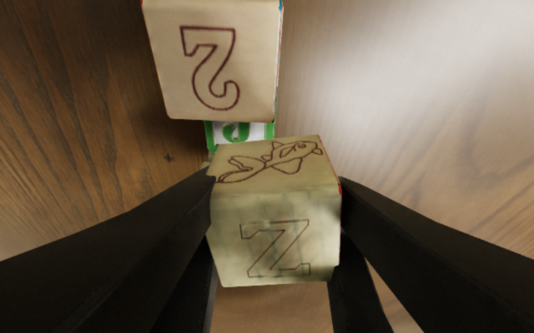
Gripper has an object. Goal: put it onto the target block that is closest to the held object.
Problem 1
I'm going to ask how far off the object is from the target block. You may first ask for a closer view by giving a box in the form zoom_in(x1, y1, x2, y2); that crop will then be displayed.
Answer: zoom_in(150, 50, 430, 330)
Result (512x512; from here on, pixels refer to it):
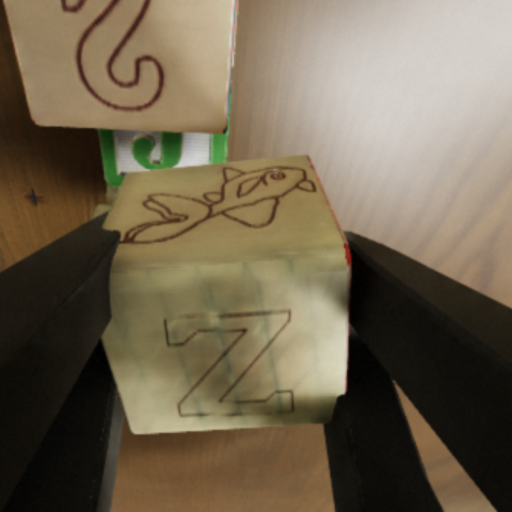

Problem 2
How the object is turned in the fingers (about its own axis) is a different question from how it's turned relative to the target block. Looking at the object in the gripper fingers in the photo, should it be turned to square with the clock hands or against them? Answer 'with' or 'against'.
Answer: with

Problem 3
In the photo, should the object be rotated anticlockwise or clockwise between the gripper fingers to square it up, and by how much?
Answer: It should be rotated 9° clockwise between the fingers.

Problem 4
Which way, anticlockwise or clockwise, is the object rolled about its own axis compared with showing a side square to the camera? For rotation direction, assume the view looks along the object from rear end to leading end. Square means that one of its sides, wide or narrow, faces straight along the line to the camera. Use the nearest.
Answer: Anticlockwise

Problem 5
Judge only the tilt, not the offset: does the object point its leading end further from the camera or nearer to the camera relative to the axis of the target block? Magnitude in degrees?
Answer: Further, 10°

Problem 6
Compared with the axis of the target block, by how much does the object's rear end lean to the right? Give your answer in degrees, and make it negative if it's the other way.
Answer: -1

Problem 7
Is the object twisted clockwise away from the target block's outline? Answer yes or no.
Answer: No

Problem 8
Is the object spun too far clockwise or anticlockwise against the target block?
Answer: anticlockwise

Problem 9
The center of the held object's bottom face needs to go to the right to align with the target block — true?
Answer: No

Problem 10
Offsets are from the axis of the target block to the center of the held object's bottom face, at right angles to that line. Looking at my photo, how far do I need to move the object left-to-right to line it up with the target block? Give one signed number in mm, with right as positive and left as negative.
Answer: -14.8 mm

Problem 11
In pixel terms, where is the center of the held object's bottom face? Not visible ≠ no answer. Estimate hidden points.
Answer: (225, 234)

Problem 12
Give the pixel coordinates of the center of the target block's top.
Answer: (163, 138)

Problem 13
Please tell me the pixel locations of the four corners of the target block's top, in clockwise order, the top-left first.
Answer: (88, 72), (233, 79), (224, 194), (104, 188)

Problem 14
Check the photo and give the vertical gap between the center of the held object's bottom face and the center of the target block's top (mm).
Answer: 30.6 mm

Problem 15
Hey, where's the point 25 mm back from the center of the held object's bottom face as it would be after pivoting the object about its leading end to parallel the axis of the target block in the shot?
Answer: (224, 354)
